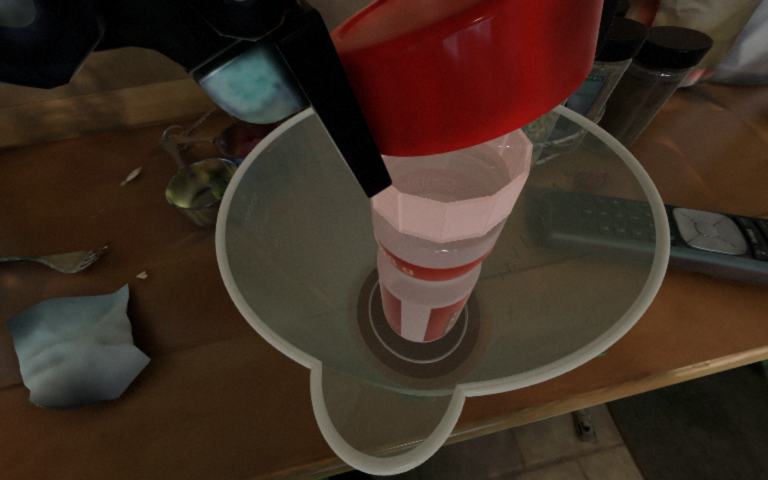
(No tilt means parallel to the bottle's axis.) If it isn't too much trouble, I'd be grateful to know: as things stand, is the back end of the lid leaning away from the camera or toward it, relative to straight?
Away
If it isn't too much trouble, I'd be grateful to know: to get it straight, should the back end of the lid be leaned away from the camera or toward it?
Toward
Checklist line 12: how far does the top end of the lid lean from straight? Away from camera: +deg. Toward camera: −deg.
3°
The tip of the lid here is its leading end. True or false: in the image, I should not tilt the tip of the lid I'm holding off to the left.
False
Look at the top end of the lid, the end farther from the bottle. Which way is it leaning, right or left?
Left
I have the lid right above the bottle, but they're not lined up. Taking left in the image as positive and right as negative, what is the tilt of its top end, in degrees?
18°
